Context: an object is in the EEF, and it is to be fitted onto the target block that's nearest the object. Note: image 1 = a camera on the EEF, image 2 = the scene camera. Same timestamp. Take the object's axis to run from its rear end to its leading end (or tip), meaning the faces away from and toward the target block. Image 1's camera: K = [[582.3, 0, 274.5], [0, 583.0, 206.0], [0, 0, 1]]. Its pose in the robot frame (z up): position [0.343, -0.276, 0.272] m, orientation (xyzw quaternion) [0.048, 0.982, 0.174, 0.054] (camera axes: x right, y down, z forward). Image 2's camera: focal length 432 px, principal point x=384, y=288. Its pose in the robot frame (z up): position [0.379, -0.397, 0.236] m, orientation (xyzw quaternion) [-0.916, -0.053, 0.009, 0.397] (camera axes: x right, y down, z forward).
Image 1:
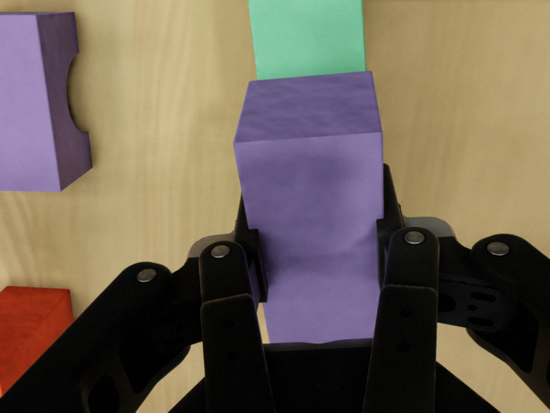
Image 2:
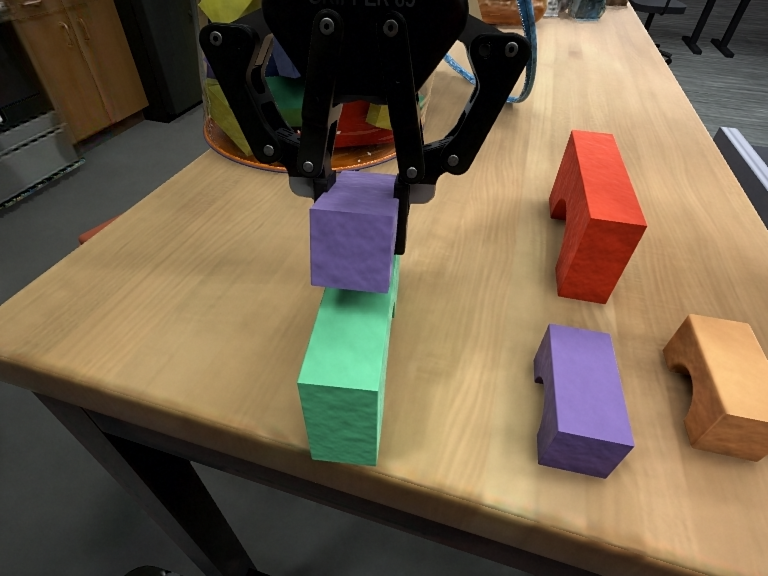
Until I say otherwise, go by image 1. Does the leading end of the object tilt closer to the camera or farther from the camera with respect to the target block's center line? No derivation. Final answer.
Closer
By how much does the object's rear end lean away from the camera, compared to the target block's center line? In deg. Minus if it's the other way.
15
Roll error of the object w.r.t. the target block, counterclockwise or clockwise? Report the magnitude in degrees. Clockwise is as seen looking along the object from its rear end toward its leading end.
1° clockwise
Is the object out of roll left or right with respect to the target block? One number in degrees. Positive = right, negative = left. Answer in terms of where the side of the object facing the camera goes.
1
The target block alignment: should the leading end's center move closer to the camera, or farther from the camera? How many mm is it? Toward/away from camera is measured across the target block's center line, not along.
0.1 mm closer
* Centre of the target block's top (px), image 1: x=319, y=169
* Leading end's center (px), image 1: x=318, y=181
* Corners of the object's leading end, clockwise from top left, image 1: x=247, y=81, x=372, y=70, x=377, y=263, x=276, y=267
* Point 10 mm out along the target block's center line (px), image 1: x=319, y=178
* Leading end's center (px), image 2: x=361, y=257
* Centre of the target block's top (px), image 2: x=361, y=275
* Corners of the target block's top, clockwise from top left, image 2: x=350, y=201, x=403, y=206, x=379, y=391, x=295, y=383
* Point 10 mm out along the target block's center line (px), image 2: x=361, y=261
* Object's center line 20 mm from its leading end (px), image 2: x=362, y=222
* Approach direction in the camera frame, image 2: [-0.03, 0.73, 0.69]
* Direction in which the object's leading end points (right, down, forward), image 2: [-0.06, 0.88, 0.47]
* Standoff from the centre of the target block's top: 12.6 mm
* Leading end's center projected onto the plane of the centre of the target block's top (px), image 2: x=361, y=275
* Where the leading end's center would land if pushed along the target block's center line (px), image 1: x=319, y=169
